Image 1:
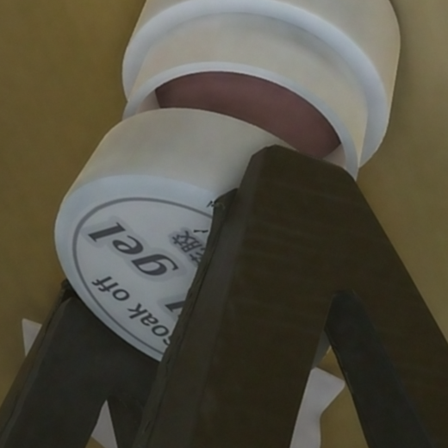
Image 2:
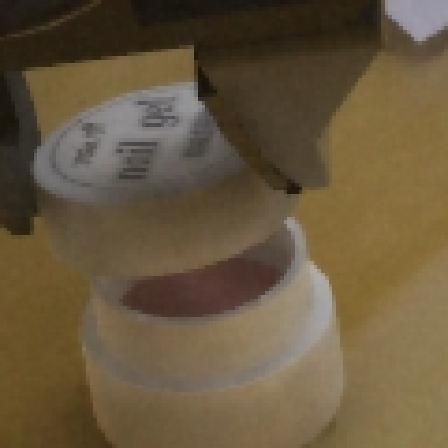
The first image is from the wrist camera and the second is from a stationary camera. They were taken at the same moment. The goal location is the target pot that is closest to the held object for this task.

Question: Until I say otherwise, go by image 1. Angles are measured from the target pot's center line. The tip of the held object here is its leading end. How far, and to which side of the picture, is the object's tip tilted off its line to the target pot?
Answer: 9.1° to the right
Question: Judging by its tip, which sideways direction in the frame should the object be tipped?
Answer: Left
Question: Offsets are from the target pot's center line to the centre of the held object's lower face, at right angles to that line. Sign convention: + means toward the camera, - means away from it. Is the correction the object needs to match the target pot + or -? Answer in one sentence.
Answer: The correction is +.
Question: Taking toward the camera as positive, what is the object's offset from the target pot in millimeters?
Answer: -2 mm
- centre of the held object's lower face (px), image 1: [223, 217]
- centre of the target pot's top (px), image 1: [237, 152]
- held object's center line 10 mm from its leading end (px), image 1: [190, 281]
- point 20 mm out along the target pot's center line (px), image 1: [199, 284]
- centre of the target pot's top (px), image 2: [197, 258]
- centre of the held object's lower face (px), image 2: [173, 214]
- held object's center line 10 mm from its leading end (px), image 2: [157, 147]
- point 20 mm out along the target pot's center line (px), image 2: [176, 133]
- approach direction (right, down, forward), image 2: [0.15, 0.79, 0.59]
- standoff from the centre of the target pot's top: 8 mm
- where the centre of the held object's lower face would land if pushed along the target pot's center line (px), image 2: [181, 266]
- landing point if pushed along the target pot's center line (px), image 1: [237, 166]
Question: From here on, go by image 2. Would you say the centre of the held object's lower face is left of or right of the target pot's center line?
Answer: left
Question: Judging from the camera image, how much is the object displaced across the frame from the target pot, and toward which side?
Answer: 2 mm toward the left
